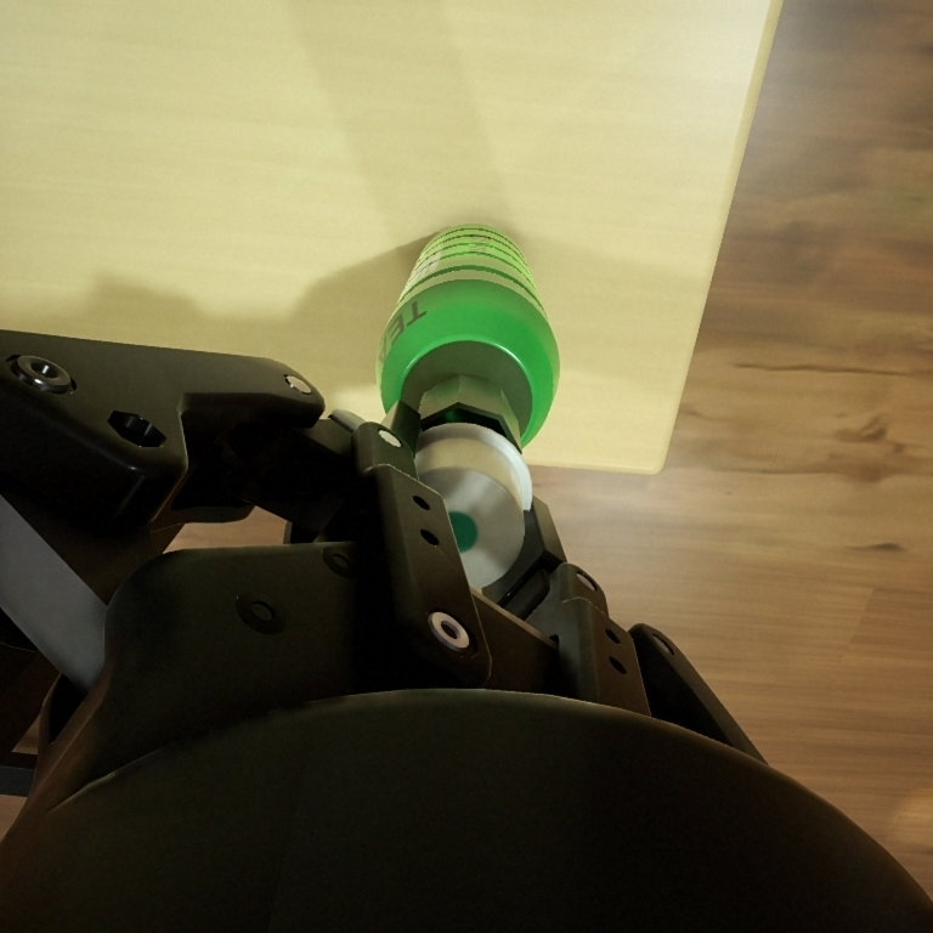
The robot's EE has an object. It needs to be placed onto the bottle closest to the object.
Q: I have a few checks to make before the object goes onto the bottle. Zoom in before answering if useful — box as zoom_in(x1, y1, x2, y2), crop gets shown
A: zoom_in(300, 350, 560, 610)
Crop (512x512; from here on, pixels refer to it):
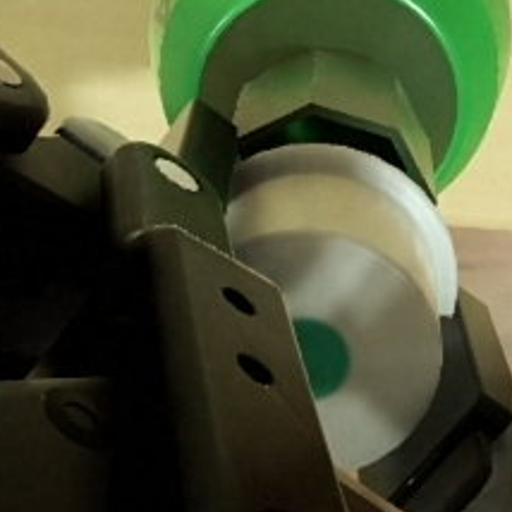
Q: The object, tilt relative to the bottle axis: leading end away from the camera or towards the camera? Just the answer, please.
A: away
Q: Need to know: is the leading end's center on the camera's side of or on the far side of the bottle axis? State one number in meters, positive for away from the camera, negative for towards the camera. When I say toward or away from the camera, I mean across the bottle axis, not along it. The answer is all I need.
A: 0.0073
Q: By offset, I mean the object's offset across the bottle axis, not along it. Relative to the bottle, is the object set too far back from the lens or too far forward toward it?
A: Too far back from the lens, 7.3 mm.
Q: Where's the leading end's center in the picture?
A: [314, 279]
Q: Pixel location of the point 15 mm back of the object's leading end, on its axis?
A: [307, 328]
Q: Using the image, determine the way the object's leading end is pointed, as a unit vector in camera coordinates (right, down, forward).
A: [0.04, -0.34, 0.94]
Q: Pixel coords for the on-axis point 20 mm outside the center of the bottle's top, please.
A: [316, 289]
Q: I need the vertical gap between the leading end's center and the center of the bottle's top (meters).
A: 0.0049
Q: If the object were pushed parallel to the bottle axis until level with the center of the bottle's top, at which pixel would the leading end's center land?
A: [315, 260]
